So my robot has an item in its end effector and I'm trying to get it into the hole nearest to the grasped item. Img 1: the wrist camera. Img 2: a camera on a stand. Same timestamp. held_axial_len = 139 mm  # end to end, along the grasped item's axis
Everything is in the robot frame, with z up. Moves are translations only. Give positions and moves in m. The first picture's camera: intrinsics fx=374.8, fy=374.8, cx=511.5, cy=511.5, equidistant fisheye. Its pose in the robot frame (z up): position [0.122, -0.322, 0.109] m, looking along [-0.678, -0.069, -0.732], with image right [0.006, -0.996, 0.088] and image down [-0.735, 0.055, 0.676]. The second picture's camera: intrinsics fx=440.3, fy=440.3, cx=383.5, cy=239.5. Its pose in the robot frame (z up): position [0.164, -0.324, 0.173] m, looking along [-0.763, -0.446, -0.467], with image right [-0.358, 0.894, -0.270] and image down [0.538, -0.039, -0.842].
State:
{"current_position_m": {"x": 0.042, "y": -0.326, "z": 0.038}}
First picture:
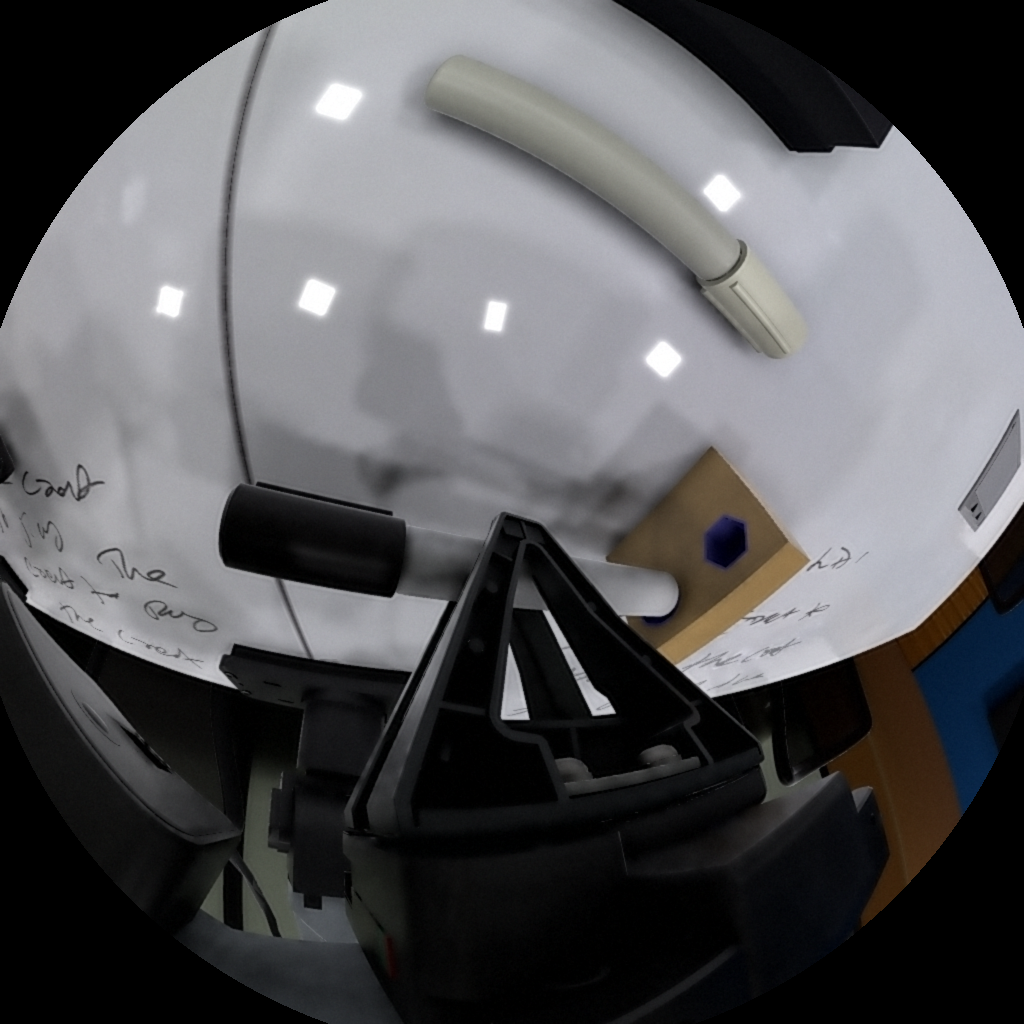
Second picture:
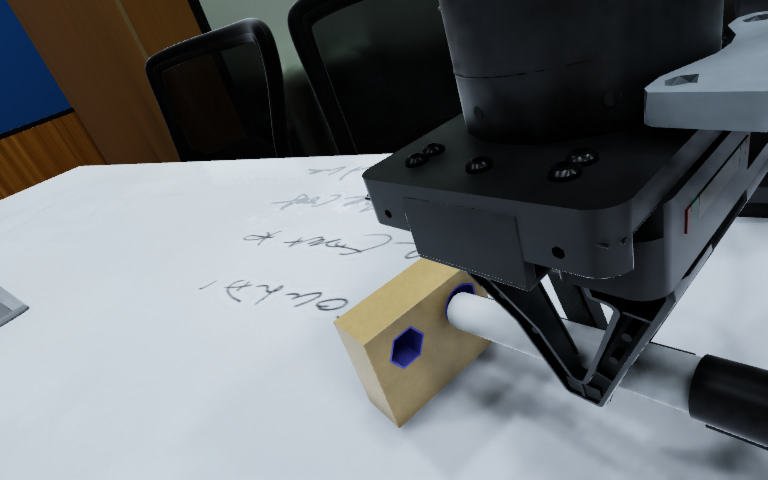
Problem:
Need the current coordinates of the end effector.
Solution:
{"x": 0.042, "y": -0.326, "z": 0.038}
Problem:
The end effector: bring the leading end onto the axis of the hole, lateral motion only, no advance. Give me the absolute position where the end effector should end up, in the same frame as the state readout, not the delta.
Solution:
{"x": 0.038, "y": -0.324, "z": 0.038}
